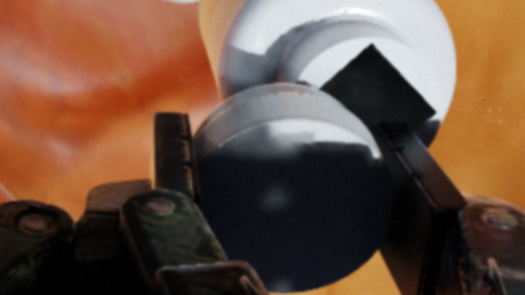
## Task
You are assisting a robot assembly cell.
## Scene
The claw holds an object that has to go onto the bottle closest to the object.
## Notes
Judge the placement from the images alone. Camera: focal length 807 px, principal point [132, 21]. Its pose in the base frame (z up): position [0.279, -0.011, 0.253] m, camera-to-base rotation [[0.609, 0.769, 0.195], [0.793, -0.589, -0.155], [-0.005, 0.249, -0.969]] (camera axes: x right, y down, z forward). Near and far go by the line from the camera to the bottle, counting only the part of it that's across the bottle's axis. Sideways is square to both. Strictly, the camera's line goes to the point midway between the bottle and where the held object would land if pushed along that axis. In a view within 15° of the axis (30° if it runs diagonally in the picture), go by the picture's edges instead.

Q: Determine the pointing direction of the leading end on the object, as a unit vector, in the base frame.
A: [-0.12, 0.10, -0.99]
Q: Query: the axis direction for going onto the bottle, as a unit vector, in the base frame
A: [0.00, 0.00, -1.00]
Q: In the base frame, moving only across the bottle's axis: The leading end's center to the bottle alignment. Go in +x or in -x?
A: +x
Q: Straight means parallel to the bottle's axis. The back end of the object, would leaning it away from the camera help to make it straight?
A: No
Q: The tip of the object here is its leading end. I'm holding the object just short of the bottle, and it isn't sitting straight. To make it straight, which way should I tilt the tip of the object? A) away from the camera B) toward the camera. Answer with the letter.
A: A
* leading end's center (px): [276, 161]
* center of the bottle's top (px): [365, 111]
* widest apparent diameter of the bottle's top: 157 px
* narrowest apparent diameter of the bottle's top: 141 px
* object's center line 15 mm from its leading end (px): [288, 206]
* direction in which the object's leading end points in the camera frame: [0.01, -0.40, 0.92]
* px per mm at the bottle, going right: 4.9
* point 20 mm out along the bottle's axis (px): [395, 150]
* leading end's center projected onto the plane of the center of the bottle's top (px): [273, 153]
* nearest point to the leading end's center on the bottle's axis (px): [370, 118]
